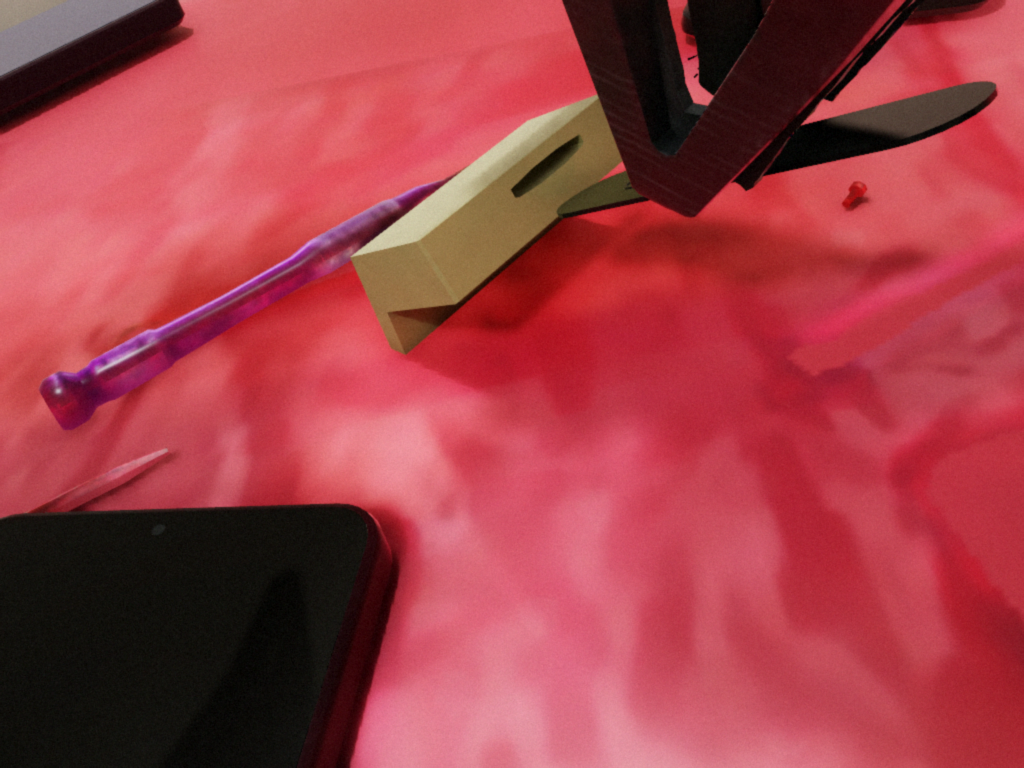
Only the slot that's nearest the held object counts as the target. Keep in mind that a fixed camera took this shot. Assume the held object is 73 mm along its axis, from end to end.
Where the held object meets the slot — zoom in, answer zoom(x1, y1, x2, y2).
zoom(430, 0, 940, 510)
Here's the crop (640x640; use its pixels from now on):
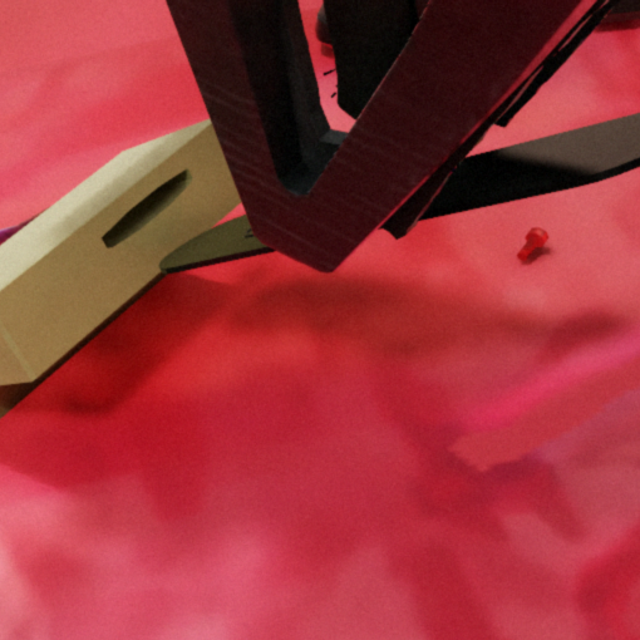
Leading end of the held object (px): (179, 250)
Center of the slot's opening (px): (149, 208)
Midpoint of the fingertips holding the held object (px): (358, 189)
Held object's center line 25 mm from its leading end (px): (310, 219)
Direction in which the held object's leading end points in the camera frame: [-0.59, -0.01, 0.81]
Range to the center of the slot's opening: 16.9 cm
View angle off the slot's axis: 39°
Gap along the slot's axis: 2.3 mm
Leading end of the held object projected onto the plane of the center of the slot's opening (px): (169, 253)
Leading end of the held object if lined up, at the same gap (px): (159, 205)
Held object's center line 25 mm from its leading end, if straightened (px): (307, 219)
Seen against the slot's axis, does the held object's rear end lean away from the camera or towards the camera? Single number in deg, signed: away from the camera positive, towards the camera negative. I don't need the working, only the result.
+1
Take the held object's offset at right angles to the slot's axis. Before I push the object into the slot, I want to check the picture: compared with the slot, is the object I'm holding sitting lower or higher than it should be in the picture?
lower
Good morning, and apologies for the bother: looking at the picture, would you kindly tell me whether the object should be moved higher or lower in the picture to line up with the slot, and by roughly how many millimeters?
Higher, by 6.7 mm
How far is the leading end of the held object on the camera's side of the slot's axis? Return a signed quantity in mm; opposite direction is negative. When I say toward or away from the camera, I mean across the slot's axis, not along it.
-1.6
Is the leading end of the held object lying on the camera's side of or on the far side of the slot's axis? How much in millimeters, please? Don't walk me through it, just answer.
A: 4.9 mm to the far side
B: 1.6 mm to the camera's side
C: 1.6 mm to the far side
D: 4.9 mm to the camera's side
C
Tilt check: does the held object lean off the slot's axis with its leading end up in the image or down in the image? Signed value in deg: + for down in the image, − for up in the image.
0
